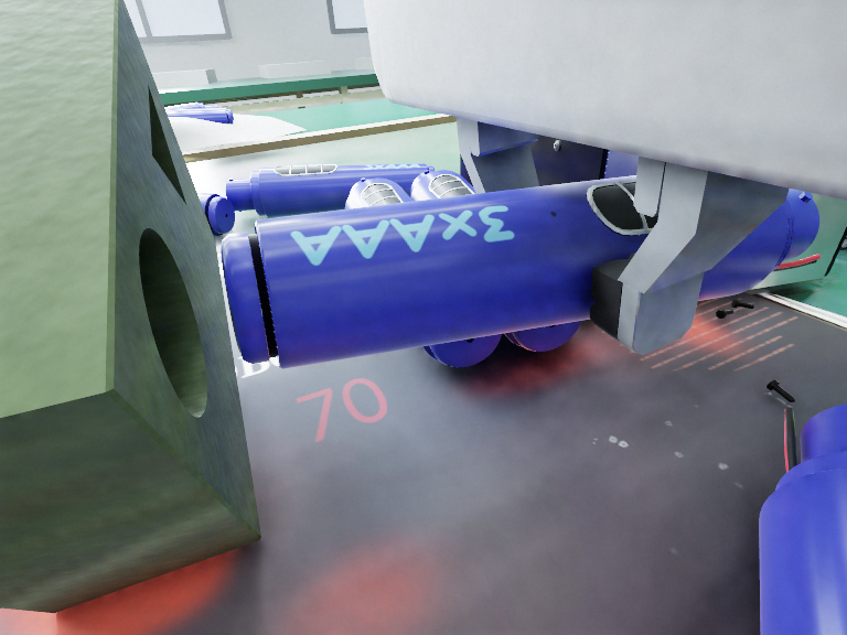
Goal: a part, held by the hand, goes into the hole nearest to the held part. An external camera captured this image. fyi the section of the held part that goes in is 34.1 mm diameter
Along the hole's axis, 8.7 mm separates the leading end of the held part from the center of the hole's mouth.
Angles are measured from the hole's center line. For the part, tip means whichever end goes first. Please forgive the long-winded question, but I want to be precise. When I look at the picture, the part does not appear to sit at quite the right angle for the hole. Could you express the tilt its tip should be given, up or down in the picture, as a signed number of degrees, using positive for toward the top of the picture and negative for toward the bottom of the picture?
-4.0°
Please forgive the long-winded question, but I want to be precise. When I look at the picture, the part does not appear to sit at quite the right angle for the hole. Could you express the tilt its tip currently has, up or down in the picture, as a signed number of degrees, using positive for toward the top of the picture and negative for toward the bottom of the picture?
+4.0°
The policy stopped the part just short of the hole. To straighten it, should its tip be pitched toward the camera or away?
Its tip should be pitched away from the camera.
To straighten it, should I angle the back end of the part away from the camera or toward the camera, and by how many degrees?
Toward the camera, 3.1 degrees
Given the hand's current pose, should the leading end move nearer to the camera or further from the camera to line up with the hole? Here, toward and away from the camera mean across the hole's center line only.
Nearer
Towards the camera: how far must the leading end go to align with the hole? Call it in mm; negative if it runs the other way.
8
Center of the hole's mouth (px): (178, 323)
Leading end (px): (228, 301)
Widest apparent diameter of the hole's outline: 195 px
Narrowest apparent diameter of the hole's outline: 45 px
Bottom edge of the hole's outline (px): (203, 413)
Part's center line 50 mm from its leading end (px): (445, 270)
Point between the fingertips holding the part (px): (570, 293)
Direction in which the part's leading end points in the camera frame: [-0.93, 0.16, -0.34]
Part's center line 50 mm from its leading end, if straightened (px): (447, 255)
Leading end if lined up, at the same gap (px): (226, 313)
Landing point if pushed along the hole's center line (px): (183, 310)
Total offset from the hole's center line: 8 mm
